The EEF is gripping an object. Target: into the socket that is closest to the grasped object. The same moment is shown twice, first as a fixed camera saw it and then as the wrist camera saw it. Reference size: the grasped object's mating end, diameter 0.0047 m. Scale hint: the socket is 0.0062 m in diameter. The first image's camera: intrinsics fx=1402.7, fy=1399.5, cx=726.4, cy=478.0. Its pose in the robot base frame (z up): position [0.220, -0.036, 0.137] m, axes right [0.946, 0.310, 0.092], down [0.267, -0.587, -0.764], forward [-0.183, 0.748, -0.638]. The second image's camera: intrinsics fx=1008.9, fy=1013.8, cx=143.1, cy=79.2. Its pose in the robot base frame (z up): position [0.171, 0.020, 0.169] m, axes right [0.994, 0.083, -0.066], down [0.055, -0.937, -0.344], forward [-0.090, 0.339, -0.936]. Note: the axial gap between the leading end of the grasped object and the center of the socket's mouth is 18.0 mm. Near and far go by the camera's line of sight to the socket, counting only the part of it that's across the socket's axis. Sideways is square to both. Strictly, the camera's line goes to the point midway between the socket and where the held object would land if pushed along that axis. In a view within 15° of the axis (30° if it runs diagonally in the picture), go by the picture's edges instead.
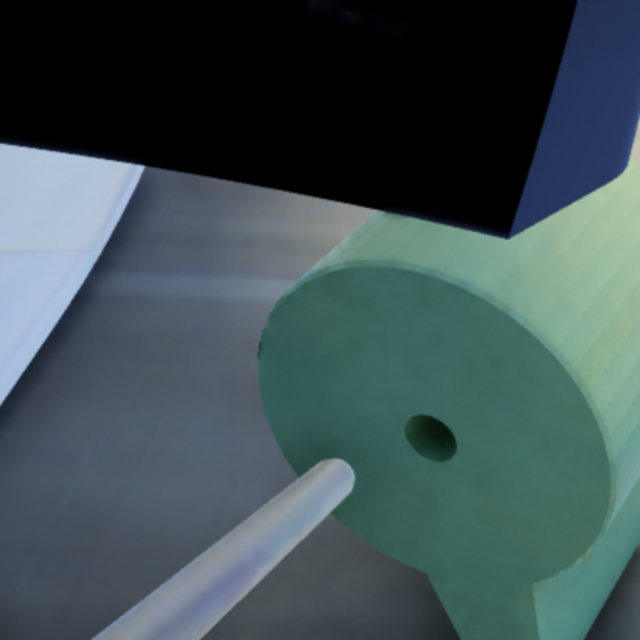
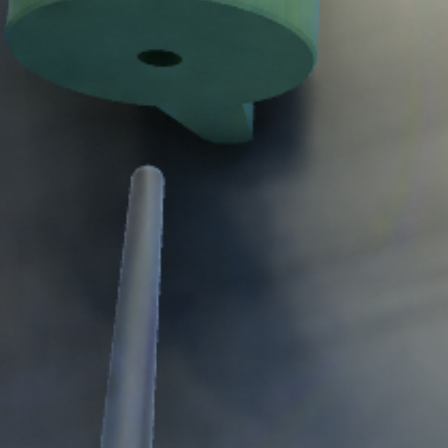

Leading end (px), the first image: [342, 471]
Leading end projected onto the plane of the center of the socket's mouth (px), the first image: [431, 370]
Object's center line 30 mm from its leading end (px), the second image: [128, 419]
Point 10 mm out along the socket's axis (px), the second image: [154, 127]
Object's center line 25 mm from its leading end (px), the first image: [184, 609]
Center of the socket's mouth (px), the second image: [159, 58]
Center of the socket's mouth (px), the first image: [430, 438]
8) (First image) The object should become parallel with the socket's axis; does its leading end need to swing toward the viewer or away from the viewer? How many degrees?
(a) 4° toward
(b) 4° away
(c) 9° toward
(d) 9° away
c
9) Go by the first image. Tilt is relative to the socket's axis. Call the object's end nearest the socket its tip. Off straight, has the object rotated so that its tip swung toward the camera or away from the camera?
Away from the camera
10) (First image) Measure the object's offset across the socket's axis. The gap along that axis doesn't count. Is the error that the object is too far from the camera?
No
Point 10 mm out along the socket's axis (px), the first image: [385, 493]
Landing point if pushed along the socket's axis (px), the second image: [159, 32]
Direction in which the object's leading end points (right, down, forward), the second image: [0.07, -0.86, 0.50]
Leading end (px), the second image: [148, 167]
